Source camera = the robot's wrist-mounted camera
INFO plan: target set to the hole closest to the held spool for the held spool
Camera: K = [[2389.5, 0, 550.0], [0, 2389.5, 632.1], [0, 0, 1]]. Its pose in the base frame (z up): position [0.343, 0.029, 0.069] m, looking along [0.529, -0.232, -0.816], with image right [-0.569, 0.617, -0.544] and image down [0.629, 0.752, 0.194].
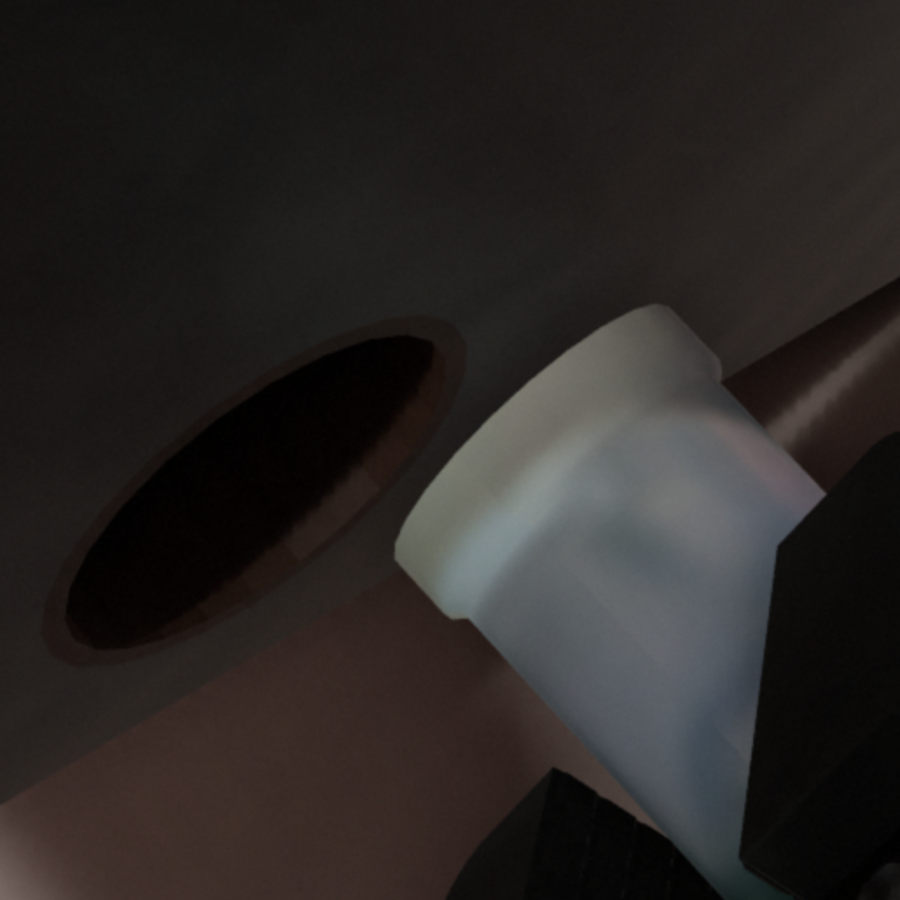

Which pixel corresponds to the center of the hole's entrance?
x=261, y=497
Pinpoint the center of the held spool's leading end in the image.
x=534, y=437
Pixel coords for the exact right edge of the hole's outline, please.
x=441, y=350
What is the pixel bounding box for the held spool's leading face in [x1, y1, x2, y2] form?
[394, 303, 672, 565]
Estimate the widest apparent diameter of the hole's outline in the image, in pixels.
466 px
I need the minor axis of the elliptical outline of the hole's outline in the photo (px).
163 px
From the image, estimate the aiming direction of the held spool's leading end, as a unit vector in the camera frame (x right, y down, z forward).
[-0.67, -0.73, 0.16]
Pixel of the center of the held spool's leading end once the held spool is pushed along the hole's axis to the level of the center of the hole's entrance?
x=491, y=386
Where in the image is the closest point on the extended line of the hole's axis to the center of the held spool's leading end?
x=305, y=553
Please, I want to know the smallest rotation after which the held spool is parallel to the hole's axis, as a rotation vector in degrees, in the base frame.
[5, 0, 0]
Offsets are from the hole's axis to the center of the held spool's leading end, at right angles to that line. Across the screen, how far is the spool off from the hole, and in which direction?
10 mm to the right
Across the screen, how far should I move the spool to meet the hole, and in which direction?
10 mm to the left
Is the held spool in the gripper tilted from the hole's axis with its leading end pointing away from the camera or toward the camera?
Toward
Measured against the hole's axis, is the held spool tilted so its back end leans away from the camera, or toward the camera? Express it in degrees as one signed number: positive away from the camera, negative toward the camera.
4
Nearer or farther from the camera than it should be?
farther
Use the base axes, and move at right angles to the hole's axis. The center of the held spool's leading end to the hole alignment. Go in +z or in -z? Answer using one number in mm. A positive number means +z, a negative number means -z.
11
